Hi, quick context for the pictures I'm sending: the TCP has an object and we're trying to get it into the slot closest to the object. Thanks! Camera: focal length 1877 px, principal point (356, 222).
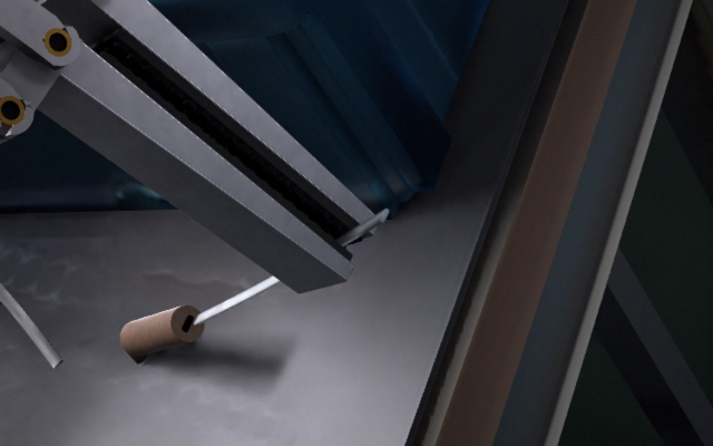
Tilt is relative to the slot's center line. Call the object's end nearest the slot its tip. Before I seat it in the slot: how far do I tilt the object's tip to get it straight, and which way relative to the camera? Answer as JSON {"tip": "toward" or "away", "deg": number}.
{"tip": "toward", "deg": 4}
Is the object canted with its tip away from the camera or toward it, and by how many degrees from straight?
Tip away from the camera, 4°
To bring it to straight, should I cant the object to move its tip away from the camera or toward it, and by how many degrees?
Tip toward the camera, 4°
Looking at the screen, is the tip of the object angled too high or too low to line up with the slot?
Too low
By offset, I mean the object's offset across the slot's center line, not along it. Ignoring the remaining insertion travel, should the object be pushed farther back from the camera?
No.
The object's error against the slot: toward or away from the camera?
Away
